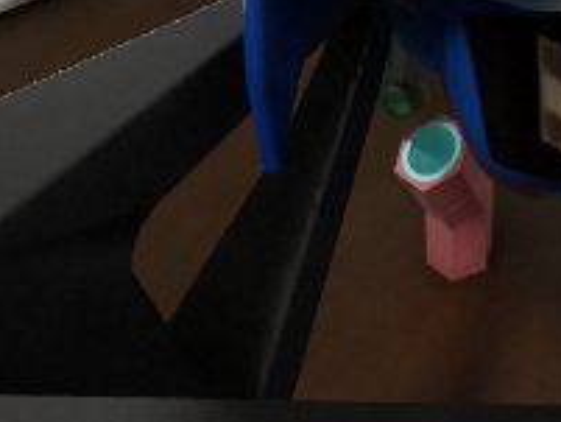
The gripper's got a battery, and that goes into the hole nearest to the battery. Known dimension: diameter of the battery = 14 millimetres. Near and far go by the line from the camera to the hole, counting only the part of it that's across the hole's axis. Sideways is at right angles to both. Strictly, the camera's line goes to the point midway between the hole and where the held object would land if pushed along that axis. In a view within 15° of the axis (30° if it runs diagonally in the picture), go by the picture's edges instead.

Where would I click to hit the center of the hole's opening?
[431, 150]
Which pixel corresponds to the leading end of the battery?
[405, 100]
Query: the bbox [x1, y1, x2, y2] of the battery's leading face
[384, 80, 427, 121]
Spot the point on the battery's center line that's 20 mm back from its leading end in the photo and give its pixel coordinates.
[386, 70]
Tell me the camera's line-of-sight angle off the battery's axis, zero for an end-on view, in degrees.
33 degrees
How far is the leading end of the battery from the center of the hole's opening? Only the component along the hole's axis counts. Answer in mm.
24.3 mm
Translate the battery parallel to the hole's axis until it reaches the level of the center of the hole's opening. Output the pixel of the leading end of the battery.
[426, 132]
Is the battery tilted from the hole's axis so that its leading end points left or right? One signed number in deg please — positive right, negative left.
-1
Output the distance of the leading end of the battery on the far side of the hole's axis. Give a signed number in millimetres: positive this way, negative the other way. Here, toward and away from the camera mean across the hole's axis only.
6.7
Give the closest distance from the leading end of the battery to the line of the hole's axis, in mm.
7.0 mm
